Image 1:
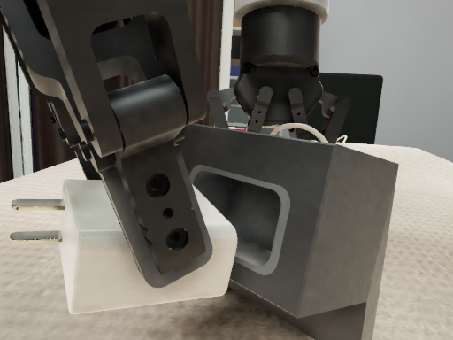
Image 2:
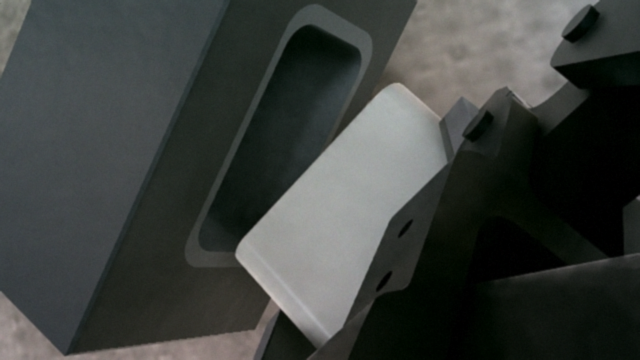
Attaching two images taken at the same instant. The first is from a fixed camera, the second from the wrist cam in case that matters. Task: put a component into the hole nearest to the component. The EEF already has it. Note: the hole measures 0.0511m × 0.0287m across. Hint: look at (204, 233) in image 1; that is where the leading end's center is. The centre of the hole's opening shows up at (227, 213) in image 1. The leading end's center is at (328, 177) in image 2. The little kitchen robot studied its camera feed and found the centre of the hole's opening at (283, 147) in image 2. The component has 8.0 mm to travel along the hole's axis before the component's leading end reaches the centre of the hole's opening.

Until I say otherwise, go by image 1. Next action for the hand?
Swing the component's tail end 3.1° up in the image and 15.4° closer to the camera, pivoting on its leading end. Roll it 10.8° counterclockwise, as seen from its tail end. Move the component 8.1 mm up in the image and 4.5 mm closer to the camera. Then push it straight in.

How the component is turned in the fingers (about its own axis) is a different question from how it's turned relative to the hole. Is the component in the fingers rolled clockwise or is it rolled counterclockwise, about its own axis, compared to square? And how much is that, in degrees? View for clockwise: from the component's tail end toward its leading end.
11.5° clockwise

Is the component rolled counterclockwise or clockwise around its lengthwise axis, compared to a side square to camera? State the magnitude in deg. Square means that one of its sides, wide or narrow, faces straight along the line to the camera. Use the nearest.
28.9° clockwise
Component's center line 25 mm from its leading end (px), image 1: (142, 236)
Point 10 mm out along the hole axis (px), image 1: (209, 212)
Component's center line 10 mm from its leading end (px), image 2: (359, 209)
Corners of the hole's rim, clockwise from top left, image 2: (299, 16), (368, 53), (271, 252), (189, 251)
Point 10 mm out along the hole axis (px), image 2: (318, 168)
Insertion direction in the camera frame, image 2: [-0.74, -0.46, 0.50]
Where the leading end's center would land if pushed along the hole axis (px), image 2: (301, 161)
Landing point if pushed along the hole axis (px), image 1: (219, 233)
